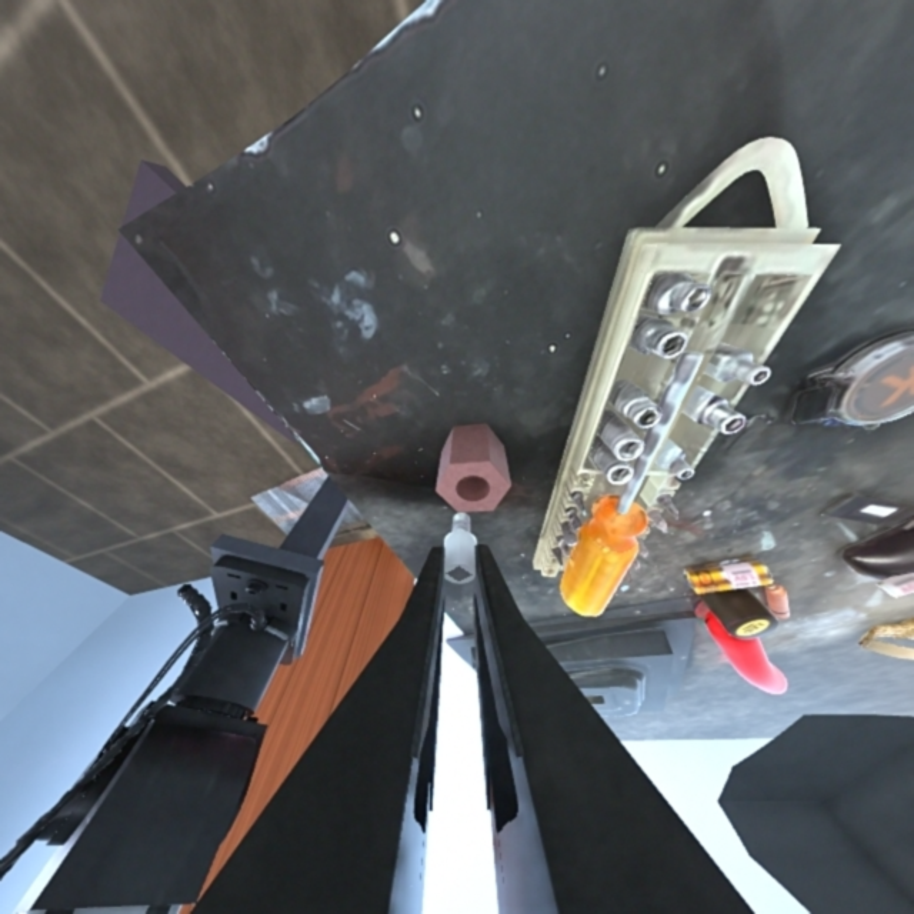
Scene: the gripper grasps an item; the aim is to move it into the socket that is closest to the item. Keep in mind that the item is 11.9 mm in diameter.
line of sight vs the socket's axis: 42°
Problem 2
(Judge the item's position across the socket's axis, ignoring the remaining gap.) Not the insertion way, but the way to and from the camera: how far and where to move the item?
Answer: 6.7 mm farther from the camera
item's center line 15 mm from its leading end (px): [460, 549]
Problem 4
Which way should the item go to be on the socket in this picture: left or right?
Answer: right
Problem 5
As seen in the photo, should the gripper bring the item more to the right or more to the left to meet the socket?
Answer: It should bring it more to the right.
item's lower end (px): [461, 518]
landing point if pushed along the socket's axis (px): [463, 478]
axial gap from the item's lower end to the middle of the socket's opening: 25.2 mm
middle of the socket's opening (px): [472, 489]
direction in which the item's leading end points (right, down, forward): [0.05, -0.56, 0.83]
